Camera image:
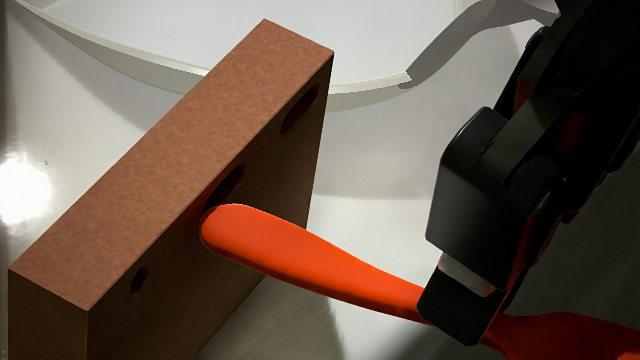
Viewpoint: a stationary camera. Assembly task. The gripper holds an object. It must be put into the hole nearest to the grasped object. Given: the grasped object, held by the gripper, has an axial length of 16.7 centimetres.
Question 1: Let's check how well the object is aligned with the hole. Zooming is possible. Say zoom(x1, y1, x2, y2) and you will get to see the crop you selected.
zoom(130, 10, 480, 360)
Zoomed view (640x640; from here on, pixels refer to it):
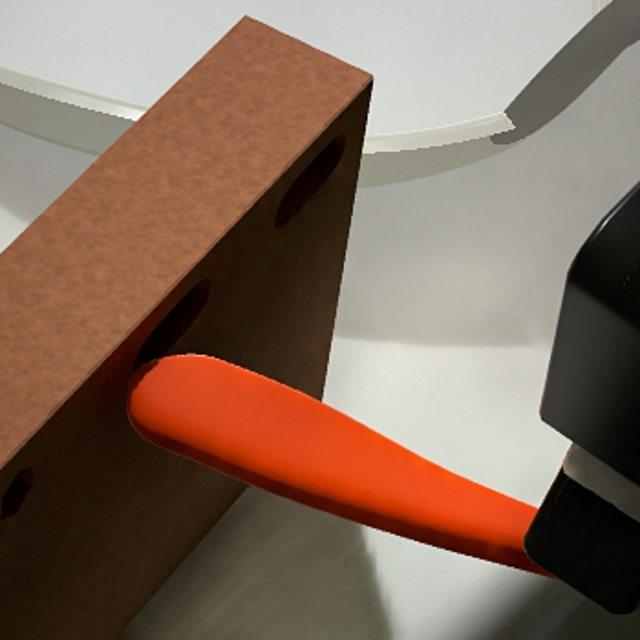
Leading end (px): [135, 383]
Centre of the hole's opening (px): [171, 328]
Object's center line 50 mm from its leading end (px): [383, 472]
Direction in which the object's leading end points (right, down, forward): [-0.88, -0.30, 0.37]
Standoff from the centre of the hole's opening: 2.7 mm
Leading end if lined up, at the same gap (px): [184, 334]
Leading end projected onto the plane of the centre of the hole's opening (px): [123, 377]
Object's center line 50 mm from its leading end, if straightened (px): [377, 508]

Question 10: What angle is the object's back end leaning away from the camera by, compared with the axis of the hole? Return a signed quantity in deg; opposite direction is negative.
-6

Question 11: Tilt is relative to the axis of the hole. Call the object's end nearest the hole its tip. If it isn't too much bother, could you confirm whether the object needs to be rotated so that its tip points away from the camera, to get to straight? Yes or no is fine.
No

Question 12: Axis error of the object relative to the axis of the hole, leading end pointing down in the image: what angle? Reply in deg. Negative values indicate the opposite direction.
7

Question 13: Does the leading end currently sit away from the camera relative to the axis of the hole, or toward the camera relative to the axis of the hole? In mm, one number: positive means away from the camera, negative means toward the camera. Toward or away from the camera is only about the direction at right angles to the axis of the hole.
-11.3
